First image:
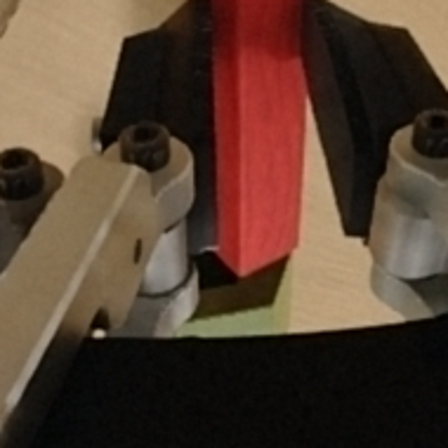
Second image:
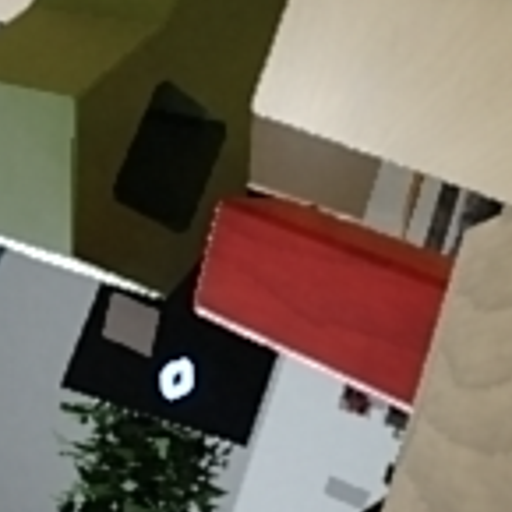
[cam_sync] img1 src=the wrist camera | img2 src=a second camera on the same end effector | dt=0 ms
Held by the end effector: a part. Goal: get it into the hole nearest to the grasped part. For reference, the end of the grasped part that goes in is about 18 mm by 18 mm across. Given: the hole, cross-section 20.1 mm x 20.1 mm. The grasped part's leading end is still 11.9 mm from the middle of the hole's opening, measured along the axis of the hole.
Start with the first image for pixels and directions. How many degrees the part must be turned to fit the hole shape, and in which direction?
19° clockwise

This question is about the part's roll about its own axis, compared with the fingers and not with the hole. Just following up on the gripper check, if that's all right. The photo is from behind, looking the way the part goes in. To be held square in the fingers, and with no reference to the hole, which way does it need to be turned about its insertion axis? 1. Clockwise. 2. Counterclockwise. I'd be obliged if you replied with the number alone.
1

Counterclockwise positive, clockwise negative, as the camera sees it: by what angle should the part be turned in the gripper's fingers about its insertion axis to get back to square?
-32°

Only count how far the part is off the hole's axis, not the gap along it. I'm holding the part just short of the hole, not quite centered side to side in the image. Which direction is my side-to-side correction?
Leftward.

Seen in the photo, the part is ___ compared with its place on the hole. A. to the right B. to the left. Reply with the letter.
A

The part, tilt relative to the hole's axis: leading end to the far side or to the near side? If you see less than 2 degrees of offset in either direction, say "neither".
Far side

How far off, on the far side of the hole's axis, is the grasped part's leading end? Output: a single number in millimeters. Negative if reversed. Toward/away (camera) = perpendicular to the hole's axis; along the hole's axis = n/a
-7.7

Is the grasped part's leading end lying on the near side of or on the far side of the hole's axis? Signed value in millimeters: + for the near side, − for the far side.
+7.7
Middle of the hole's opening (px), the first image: [206, 263]
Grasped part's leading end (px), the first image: [249, 244]
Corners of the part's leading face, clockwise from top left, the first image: [197, 238], [258, 211], [303, 249], [239, 281]
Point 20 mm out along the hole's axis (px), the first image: [203, 200]
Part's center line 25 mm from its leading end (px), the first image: [250, 161]
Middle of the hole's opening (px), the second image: [173, 159]
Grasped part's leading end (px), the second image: [238, 250]
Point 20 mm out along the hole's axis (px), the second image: [275, 182]
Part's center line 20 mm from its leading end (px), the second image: [339, 291]
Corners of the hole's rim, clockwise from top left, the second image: [161, 75], [230, 126], [185, 237], [108, 197]
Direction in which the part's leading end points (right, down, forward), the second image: [-0.83, -0.23, 0.51]
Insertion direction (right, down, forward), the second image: [-0.87, -0.15, 0.47]
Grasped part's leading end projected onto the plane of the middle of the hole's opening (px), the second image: [181, 234]
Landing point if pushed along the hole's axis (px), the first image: [249, 281]
